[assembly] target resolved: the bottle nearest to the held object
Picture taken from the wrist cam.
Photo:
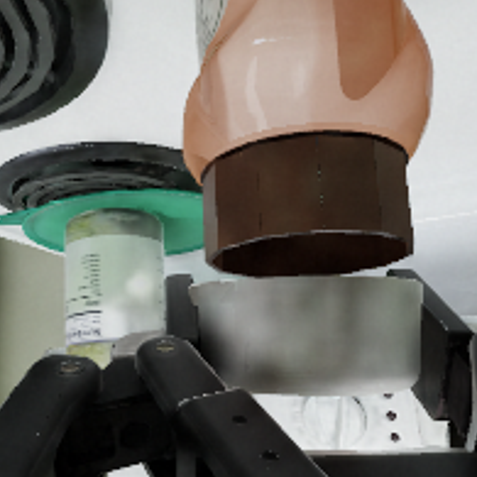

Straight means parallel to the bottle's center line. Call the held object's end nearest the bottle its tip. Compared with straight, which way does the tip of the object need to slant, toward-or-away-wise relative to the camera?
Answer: Away from the camera
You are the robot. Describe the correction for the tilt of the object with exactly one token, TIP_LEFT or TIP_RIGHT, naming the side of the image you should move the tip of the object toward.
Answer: TIP_LEFT
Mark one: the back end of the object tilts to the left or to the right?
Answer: left
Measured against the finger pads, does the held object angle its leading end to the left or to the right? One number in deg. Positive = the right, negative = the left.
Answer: 1
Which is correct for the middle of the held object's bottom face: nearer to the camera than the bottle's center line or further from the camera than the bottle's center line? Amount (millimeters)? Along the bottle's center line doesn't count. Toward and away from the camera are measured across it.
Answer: Can't tell exactly from this view: somewhere between 1.0 mm further and 12.0 mm further. A closer look or another angle would help.
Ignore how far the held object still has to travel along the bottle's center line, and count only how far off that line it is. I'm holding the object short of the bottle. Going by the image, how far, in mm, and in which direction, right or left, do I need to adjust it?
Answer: 2.1 mm, right
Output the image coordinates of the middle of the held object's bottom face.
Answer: [300, 285]
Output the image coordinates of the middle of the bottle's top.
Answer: [307, 259]
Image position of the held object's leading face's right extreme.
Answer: [421, 283]
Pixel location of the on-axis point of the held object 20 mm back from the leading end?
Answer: [302, 369]
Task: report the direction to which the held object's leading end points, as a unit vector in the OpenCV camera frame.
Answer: [0.00, -0.99, 0.12]
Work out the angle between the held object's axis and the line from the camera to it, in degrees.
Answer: 86°
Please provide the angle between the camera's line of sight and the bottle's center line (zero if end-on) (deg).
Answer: 77°
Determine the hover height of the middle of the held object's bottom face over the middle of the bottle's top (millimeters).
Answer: 5.2 mm
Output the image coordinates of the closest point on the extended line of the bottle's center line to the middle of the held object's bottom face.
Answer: [309, 280]
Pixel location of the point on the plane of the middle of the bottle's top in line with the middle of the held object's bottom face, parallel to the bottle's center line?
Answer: [298, 264]
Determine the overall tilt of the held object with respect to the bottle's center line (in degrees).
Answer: 7°
